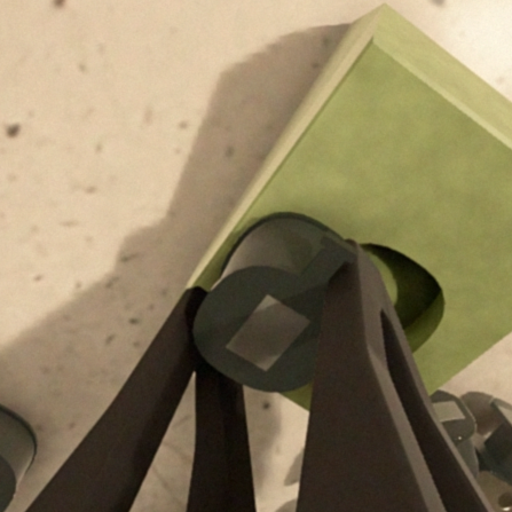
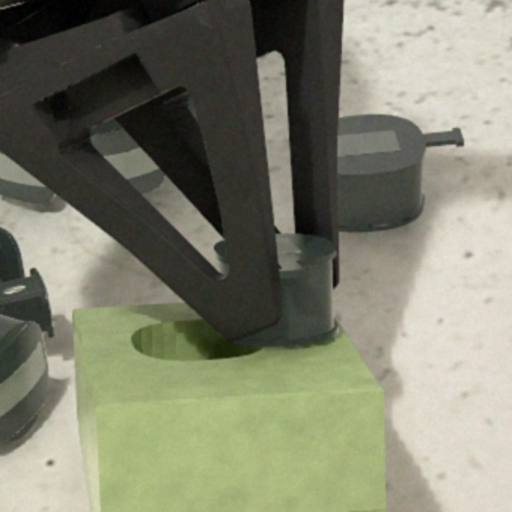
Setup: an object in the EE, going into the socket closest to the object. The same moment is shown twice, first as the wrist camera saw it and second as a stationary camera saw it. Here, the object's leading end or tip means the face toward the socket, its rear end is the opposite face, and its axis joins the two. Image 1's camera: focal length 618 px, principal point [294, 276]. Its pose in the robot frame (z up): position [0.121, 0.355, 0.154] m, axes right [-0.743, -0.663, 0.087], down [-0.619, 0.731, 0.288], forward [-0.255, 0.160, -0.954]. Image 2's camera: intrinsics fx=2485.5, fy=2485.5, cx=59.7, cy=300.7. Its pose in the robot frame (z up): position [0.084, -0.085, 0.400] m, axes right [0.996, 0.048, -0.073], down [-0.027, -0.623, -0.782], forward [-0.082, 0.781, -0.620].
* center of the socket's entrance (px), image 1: [363, 312]

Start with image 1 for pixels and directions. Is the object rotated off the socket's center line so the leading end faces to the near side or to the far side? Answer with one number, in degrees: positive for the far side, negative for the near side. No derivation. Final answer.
-2
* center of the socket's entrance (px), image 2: [198, 339]

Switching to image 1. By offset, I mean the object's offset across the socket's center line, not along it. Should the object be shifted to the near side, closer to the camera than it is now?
No

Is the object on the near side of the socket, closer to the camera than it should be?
Yes
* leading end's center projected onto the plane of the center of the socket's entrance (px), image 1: [288, 274]
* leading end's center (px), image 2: [277, 330]
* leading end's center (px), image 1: [288, 275]
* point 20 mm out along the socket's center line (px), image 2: [196, 257]
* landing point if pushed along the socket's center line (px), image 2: [277, 331]
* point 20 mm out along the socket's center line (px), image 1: [353, 372]
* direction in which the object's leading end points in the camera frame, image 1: [0.21, -0.58, 0.79]
